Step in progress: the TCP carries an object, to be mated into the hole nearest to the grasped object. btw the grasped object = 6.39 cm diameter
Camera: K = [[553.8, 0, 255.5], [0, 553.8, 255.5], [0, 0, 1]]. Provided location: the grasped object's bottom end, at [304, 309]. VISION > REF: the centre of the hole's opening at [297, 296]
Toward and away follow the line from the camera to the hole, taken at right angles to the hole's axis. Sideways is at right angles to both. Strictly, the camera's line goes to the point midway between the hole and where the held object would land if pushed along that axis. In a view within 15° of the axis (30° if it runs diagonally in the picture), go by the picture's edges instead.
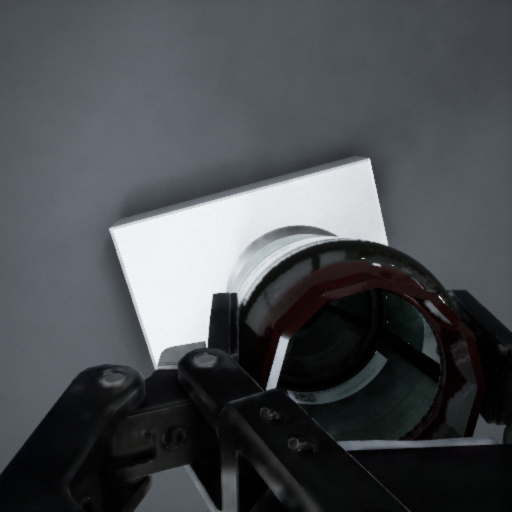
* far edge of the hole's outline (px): [327, 355]
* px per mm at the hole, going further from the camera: 2.1
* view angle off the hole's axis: 18 deg
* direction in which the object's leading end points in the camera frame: [-0.05, -0.06, 1.00]
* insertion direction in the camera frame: [-0.07, -0.21, 0.98]
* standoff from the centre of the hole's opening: 17.6 mm
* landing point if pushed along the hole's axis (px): [298, 297]
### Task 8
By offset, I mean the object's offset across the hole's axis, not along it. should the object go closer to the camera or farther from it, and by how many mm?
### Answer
closer to the camera, 0.9 mm
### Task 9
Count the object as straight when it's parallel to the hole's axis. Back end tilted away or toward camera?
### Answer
toward
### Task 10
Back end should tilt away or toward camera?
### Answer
away
